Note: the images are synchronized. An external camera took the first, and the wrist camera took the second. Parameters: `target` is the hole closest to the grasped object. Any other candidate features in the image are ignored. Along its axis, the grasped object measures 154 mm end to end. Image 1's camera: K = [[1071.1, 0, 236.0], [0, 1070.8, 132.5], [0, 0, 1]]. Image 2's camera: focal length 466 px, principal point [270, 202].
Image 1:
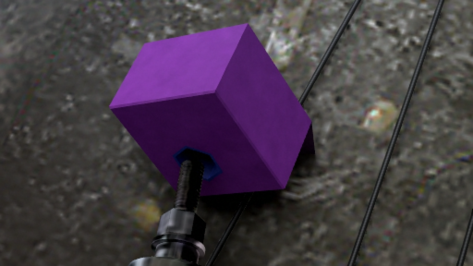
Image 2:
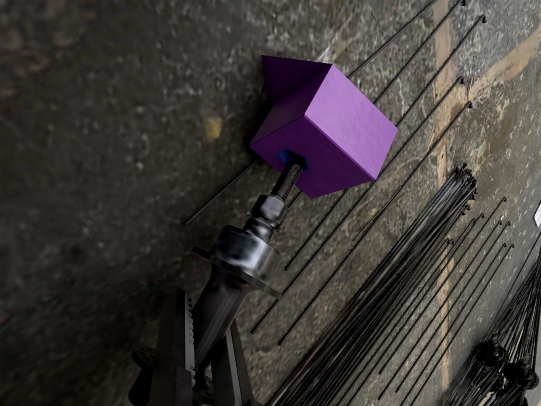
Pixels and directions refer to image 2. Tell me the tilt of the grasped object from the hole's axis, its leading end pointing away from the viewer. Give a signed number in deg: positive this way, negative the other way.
-15
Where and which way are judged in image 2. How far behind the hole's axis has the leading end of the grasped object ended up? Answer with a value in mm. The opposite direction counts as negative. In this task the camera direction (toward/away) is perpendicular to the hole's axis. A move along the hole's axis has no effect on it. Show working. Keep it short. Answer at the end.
Image 2: leading end at [295, 164], hole at [293, 161]
Image 1: leading end at [193, 163], hole at [197, 163]
Let g be the gap along the axis, d the offset away from image 2's camera, and s the offset to the right in image 2
s ≈ 1.7 mm
In image 2 it looks 0.8 mm out along the axis: 0.85 g + 0.52 d = 0.8
In image 1 it looks -1.2 mm across the axis (right is positive): 0.94 d + 0.35 s = -1.2
Solving: g = 2.1 mm, d = -1.9 mm
So: -1.9
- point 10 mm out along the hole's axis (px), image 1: [186, 187]
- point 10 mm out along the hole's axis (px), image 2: [284, 178]
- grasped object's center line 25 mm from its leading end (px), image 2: [268, 213]
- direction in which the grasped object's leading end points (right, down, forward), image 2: [0.48, -0.86, 0.19]
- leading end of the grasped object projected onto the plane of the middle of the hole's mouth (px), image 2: [297, 160]
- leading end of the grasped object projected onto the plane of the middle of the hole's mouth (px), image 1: [195, 158]
